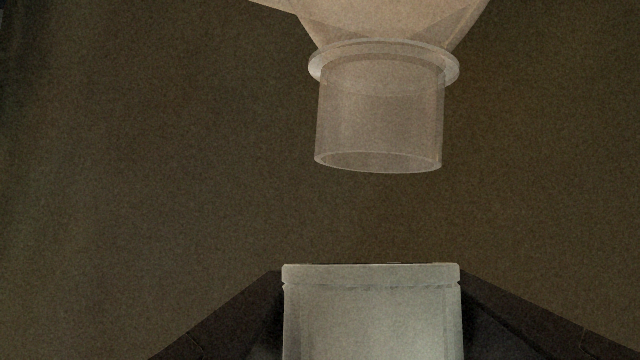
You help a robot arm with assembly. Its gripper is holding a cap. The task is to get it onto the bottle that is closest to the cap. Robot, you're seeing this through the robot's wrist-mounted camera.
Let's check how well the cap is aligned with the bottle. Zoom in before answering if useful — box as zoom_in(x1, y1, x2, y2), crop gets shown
zoom_in(190, 30, 520, 360)
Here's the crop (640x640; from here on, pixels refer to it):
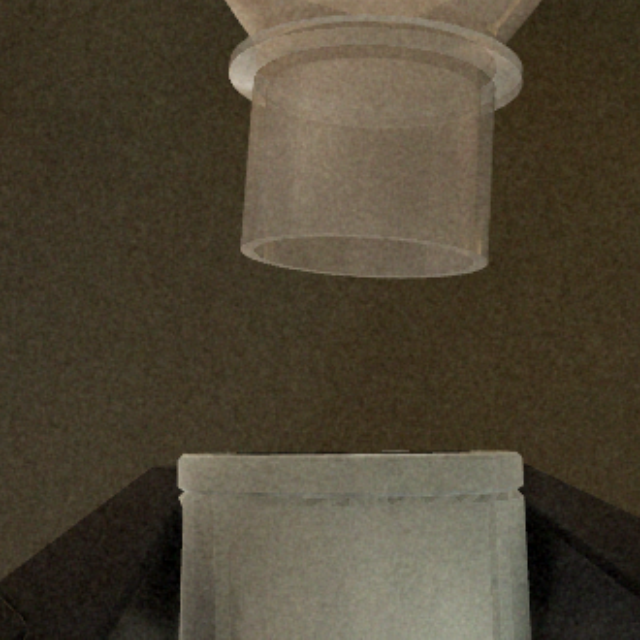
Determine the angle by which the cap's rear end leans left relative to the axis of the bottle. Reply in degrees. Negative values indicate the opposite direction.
-5.0
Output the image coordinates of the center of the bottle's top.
(362, 258)
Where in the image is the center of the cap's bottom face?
(347, 452)
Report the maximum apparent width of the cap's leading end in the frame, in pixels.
344 px
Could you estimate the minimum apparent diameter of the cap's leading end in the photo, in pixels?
5 px
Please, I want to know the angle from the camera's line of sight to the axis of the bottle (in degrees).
79.9 degrees
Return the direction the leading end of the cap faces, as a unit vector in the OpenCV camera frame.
[-0.01, -0.99, 0.15]
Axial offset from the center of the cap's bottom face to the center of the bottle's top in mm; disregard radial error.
19.4 mm
